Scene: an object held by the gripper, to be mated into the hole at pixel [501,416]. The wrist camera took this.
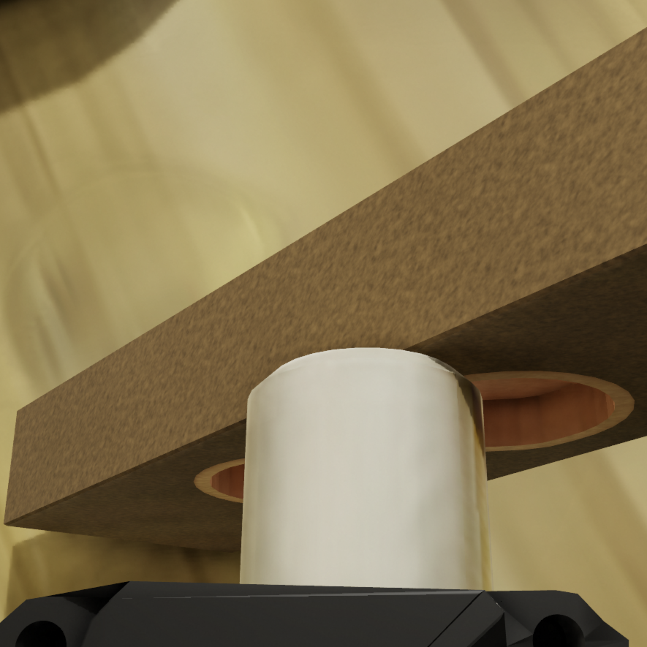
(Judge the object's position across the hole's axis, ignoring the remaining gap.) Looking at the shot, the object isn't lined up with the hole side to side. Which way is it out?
Left
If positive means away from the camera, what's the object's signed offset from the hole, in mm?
-28.8 mm
